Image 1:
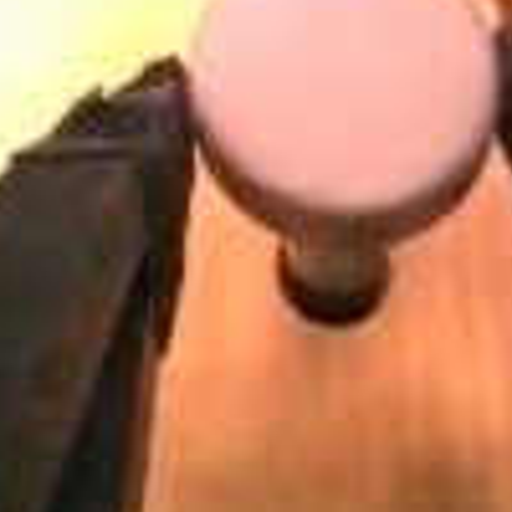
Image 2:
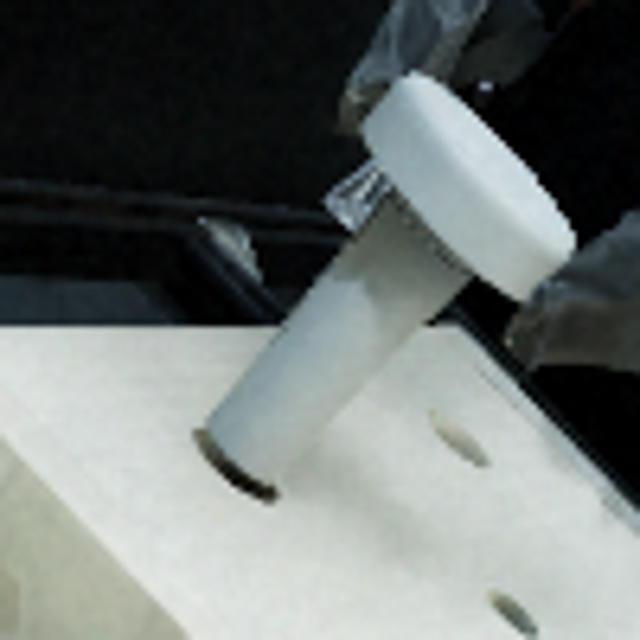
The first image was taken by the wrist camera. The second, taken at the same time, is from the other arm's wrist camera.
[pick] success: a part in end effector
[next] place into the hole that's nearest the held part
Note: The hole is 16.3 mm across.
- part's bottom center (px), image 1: (335, 244)
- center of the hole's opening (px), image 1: (333, 267)
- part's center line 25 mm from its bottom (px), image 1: (337, 174)
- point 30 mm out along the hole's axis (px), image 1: (348, 172)
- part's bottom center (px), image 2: (239, 451)
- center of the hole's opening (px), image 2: (236, 465)
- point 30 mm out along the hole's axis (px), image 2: (356, 307)
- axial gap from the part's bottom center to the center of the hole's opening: 2.6 mm
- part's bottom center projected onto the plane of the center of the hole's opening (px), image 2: (229, 464)
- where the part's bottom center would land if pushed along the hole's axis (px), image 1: (333, 251)
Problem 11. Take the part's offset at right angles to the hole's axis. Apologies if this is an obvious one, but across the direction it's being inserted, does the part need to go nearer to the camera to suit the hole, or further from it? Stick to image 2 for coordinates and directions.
further
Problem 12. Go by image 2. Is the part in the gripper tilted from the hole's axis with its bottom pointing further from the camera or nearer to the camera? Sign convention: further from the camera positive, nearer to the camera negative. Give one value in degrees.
-2.1
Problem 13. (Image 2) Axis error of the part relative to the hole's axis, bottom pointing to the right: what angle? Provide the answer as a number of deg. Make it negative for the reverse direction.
-3.9
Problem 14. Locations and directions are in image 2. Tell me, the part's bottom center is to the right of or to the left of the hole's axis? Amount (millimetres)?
0.9 mm left
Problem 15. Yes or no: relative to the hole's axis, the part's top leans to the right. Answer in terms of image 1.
no
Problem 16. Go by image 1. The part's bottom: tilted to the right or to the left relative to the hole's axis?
right
